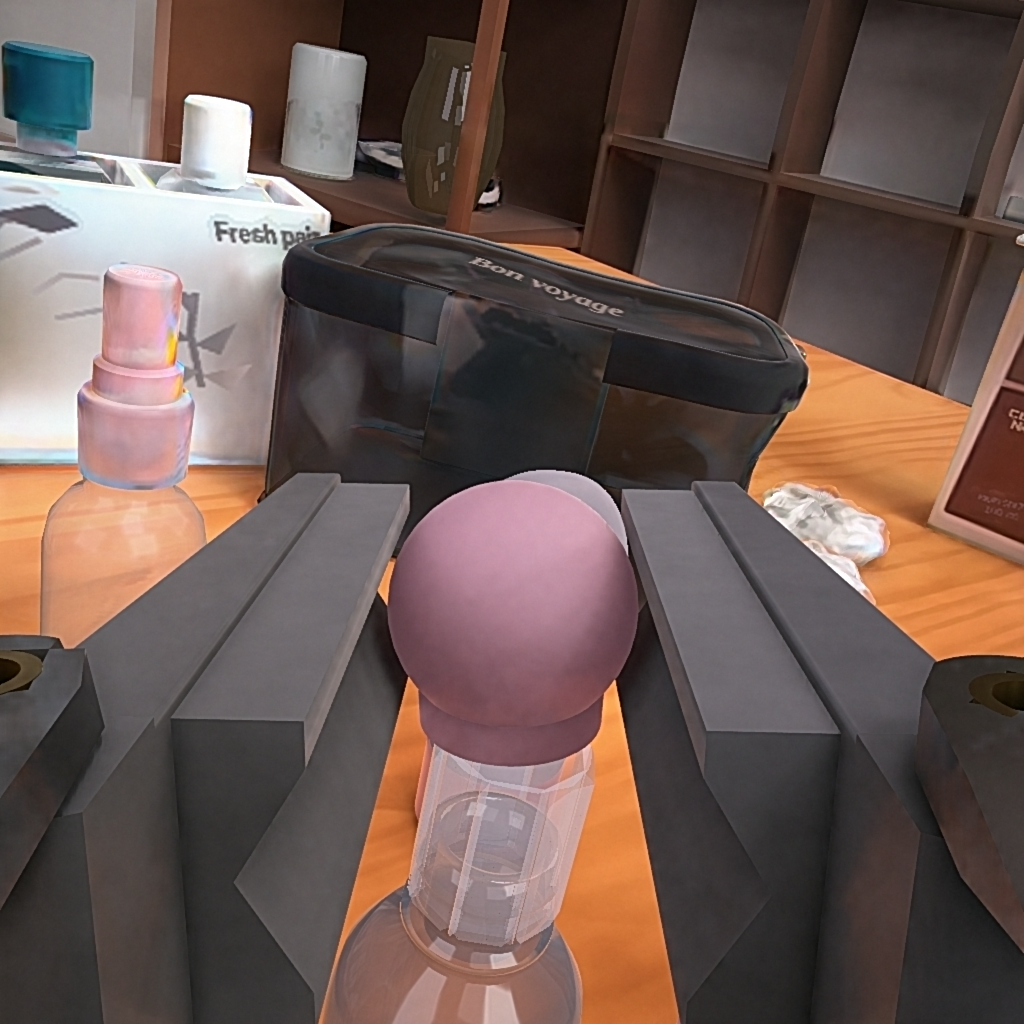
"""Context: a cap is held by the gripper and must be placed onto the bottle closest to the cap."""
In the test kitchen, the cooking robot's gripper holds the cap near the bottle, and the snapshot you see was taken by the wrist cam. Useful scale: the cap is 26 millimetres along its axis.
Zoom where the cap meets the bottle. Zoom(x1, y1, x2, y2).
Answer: zoom(220, 400, 750, 930)
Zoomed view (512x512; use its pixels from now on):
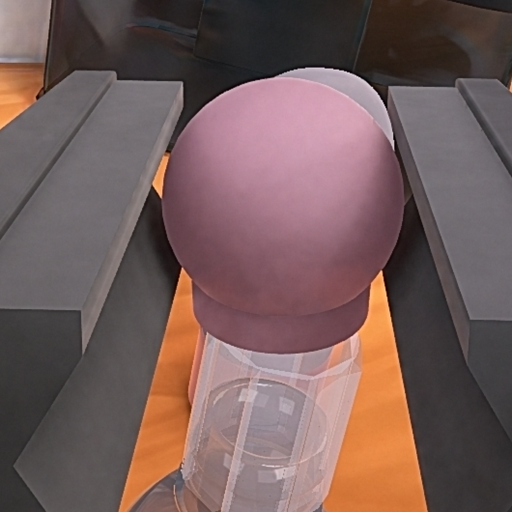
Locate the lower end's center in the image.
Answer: (280, 306)
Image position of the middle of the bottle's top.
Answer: (286, 330)
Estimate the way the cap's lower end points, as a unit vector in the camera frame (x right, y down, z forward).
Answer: [-0.02, 0.94, 0.34]
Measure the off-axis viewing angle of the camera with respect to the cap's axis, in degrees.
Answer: 59°
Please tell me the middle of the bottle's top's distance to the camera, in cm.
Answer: 11.9 cm
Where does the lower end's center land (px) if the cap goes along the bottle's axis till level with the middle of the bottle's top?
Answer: (272, 341)
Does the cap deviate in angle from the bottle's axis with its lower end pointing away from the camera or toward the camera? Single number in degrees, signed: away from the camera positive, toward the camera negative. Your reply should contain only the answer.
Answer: -2
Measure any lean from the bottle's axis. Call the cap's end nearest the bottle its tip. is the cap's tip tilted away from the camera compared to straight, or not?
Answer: no
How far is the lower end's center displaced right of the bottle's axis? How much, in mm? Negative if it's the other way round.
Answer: -1
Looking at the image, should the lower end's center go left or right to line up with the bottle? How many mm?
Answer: right, 1 mm
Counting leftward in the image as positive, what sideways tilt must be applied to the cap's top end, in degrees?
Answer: -10°
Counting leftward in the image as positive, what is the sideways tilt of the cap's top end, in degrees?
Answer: 10°
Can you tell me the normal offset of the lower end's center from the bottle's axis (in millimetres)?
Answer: 3 mm
